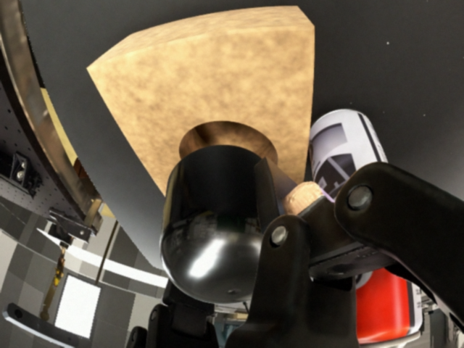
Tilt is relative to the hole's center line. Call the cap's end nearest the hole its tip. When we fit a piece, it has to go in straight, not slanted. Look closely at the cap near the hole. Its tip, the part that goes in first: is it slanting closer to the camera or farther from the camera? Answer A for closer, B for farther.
B

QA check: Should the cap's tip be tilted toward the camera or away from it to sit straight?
The tip should be tilted 19° toward the camera.

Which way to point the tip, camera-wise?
Toward the camera.

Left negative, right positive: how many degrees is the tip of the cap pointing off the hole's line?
-11°
